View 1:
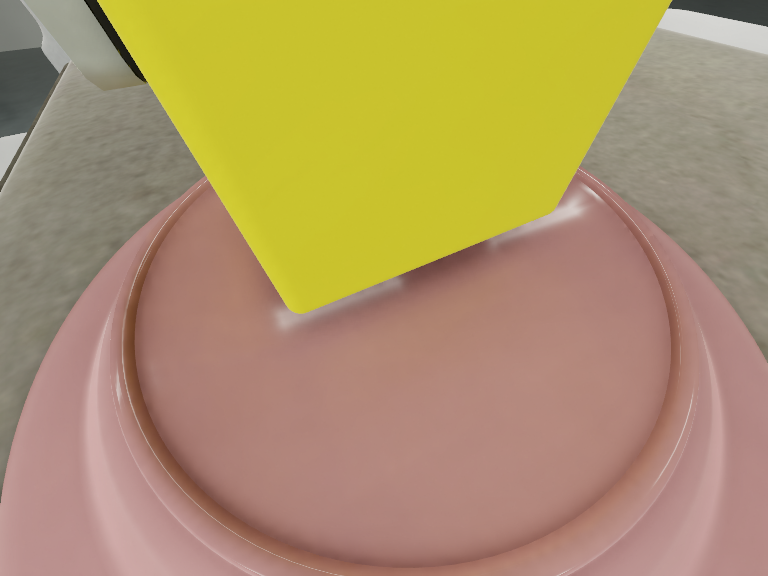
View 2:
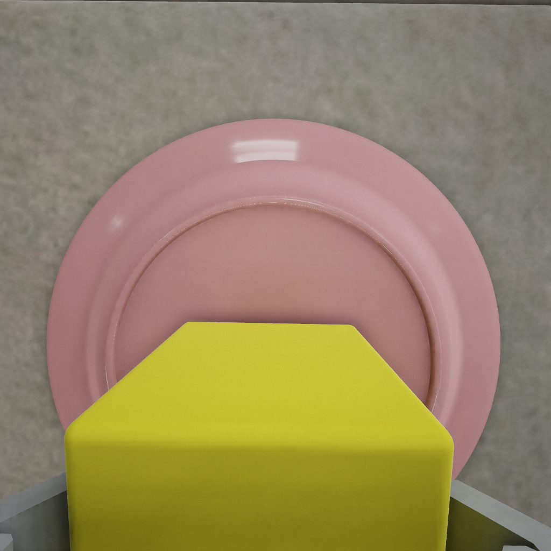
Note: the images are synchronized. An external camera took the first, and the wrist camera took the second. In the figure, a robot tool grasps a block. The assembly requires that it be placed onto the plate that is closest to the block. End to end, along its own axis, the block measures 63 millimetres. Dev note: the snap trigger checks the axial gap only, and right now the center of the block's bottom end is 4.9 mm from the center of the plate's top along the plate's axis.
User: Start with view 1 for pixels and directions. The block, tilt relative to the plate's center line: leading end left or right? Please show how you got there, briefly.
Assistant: Leading end at [377, 188]
30 mm back along its center line: [366, 26]
If it were straight, that would be at [370, 28]
The difference has a component of 5.3 px left
At about 6.0 px/mm, that's 5.3 / 6.0 = 0.9 mm
Its back end leans asin(0.9 / 30) = 2° that way, so its leading end points right
Answer: right
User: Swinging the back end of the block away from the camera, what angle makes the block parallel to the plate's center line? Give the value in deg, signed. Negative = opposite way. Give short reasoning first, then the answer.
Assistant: Leading end at [377, 188]
30 mm back along its center line: [366, 26]
If it were straight, that would be at [370, 28]
The difference has a component of 3.5 px away from the camera
At about 1.69 px/mm, that's 3.5 / 1.69 = 2.1 mm
Its back end leans asin(2.1 / 30) = 4° that way, so its leading end points towards the camera
Answer: -4
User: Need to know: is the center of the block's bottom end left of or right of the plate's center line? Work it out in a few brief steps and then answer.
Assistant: Leading end at [377, 188], plate at [394, 235]
Gap along the axis ≈ 4.9 mm
Pushed straight on, it lands at [378, 203]
Its miss has a component of 16.1 px left
Scale that way ≈ 3.8 px/mm
Offset = 16.1 / 3.8 = 4.2 mm
Answer: left
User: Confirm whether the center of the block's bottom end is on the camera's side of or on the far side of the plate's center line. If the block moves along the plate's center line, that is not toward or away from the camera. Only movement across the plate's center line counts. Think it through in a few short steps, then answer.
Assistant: View 1: leading end at [377, 188], plate at [394, 235]
View 2: leading end at [268, 404], plate at [273, 364]
Let g be the gap along the axis, d the offset away from view 1's camera, and s the offset to the right in view 1
s ≈ -4.2 mm
In view 1 it looks 12.1 mm out along the axis: 0.71 g + 0.71 d + 0.03 s = 12.1
In view 2 it looks 13.9 mm out along the axis: 0.3 g + 0.86 d - 0.4 s = 13.9
Solving: g = 4.6 mm, d = 12.6 mm
Answer: far side
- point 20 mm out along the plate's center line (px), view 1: [396, 158]
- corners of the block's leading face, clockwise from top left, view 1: [247, 167], [417, 123], [553, 216], [296, 322]
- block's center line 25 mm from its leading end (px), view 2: [265, 451]
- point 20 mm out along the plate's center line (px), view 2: [272, 384]
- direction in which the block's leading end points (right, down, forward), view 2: [0.01, -0.11, 0.99]
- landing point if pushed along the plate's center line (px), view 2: [268, 398]
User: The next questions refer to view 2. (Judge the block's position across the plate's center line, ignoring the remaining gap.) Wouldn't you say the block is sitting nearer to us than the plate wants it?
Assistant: No
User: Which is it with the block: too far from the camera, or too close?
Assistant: Too far from the camera, 13.0 mm.
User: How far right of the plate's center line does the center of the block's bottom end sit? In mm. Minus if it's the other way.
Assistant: -1.2
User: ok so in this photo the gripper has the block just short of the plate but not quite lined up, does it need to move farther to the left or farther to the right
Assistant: farther to the right
